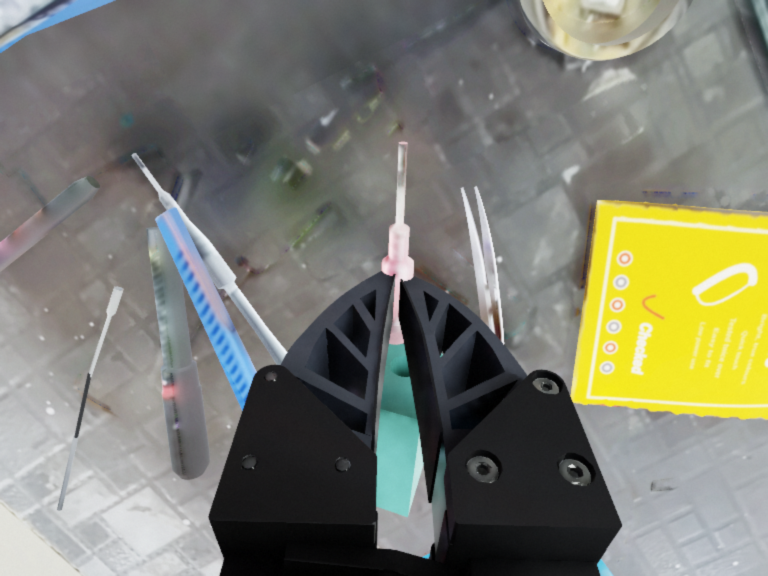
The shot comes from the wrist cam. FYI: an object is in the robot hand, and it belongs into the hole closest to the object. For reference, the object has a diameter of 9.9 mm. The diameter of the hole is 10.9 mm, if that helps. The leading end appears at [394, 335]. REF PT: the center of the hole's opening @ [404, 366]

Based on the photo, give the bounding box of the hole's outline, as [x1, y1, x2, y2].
[389, 356, 419, 377]
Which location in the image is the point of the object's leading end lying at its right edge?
[409, 336]
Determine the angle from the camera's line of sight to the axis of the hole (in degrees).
46°
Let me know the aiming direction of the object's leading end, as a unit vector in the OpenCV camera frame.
[-0.02, 0.83, 0.55]
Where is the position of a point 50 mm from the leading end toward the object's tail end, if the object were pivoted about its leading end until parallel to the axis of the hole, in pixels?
[405, 198]
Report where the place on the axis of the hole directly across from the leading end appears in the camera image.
[407, 330]
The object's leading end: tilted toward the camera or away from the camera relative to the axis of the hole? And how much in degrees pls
toward, 1°
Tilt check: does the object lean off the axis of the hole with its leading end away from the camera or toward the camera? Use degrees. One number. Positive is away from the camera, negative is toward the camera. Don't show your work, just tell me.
-1
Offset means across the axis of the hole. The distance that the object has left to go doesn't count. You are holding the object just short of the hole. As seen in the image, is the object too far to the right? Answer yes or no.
No
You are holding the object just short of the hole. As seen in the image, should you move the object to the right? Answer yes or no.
Yes
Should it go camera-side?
No.
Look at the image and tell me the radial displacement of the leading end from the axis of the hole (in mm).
5 mm
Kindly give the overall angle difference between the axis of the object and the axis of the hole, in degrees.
2°
